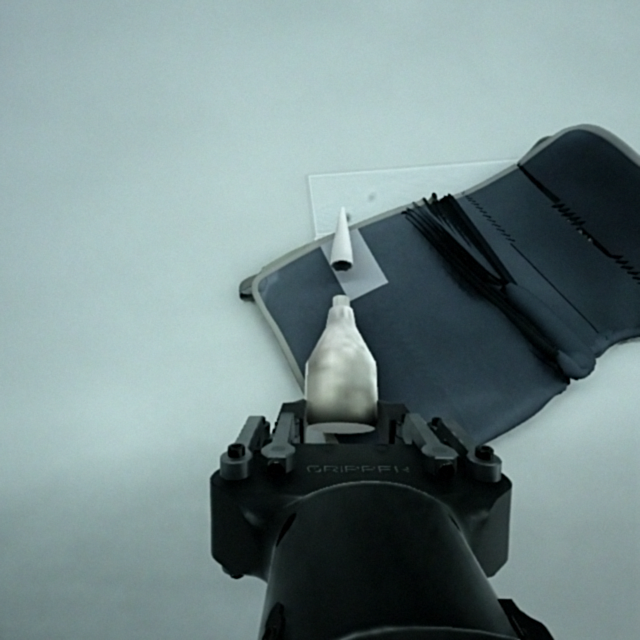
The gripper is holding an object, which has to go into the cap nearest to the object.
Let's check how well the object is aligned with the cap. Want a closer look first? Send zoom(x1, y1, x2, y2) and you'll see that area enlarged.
zoom(260, 230, 390, 360)
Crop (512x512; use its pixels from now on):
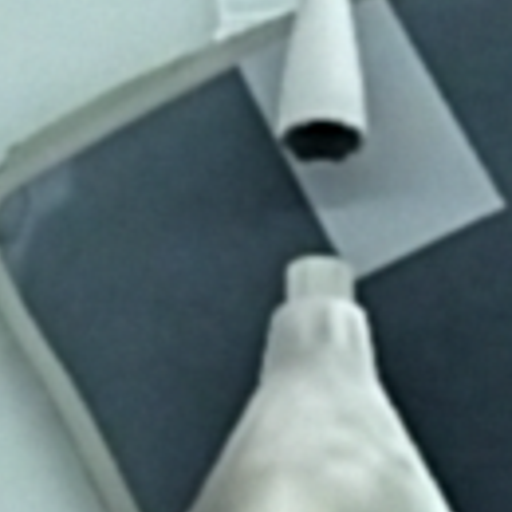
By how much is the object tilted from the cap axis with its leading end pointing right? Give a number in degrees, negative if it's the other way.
0
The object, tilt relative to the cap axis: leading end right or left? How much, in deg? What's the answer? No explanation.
0°
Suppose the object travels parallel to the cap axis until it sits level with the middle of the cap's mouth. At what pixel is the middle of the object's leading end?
(320, 141)
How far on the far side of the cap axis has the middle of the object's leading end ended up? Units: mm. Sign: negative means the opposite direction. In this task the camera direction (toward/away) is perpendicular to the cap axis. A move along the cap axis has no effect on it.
+0.1
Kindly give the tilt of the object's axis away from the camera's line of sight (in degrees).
61°
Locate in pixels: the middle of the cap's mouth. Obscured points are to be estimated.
(322, 141)
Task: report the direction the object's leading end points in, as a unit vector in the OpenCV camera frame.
[0.03, -0.90, 0.43]
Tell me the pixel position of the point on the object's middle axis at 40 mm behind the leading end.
(319, 491)
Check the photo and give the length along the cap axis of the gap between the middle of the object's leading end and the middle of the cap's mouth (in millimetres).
26.1 mm
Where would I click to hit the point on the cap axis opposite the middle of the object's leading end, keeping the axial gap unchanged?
(320, 272)
